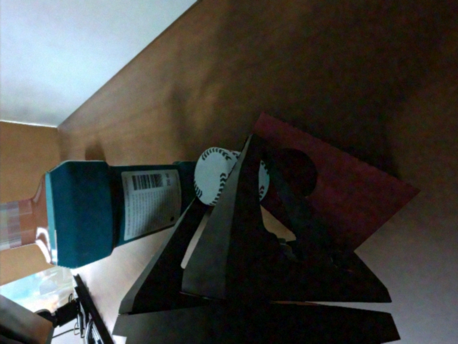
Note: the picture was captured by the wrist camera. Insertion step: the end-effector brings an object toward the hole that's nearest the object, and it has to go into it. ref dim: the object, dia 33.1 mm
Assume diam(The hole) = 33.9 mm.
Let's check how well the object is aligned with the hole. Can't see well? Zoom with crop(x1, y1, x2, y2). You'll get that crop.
crop(190, 90, 350, 250)
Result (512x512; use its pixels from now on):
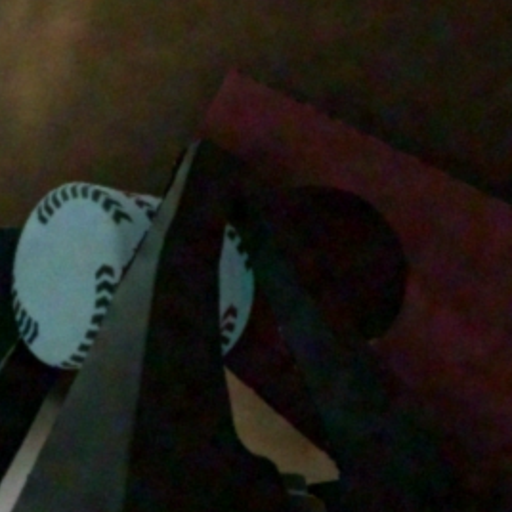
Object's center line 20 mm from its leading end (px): [118, 280]
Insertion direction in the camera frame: [0.62, -0.05, 0.78]
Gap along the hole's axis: 7.0 mm
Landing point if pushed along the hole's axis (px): [206, 285]

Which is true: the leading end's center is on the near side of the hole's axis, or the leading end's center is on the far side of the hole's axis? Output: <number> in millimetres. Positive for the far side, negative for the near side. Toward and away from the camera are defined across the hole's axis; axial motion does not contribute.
22.3

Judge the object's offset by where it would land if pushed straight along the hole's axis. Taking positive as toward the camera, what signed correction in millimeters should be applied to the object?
+22.3 mm

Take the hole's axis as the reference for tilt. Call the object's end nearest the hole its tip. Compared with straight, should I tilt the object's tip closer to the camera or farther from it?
Farther from the camera.

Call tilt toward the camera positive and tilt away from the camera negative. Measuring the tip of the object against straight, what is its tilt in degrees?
+8°

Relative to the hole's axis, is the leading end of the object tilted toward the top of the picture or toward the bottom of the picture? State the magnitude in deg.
11 degrees down

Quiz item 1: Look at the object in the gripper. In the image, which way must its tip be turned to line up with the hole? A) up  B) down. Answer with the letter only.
A
